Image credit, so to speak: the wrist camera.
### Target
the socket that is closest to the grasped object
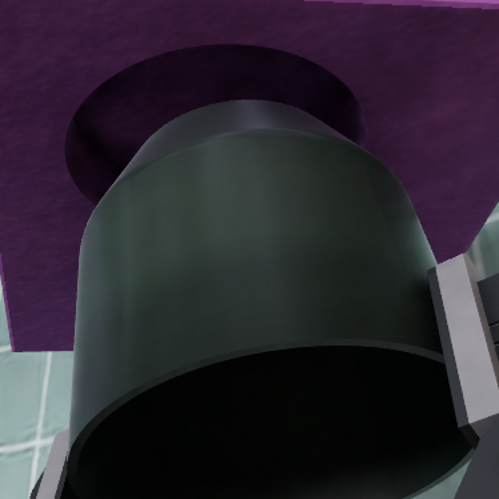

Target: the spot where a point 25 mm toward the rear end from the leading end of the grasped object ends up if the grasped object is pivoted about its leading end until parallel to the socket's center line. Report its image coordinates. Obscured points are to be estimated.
(246, 270)
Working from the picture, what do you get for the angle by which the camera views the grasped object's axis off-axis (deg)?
48°
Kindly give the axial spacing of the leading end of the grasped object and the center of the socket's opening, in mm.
3.1 mm
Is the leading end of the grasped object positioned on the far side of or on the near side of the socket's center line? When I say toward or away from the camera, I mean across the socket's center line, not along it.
Far side
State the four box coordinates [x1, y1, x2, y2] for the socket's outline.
[64, 44, 365, 236]
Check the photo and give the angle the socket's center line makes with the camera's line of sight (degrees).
51°
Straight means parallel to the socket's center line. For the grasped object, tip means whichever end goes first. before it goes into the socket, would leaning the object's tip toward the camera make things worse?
no
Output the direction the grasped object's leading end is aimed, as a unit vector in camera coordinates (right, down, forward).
[-0.11, -0.73, 0.68]
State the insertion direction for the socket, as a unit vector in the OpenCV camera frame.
[-0.08, -0.79, 0.60]
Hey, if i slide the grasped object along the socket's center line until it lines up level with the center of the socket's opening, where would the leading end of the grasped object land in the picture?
(235, 167)
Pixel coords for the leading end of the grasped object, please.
(236, 178)
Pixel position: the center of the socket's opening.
(216, 153)
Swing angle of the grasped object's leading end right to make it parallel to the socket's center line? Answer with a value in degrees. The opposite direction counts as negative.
2
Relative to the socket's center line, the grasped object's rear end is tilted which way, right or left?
Right
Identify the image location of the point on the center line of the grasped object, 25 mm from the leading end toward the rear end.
(250, 263)
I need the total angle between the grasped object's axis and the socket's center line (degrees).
6°
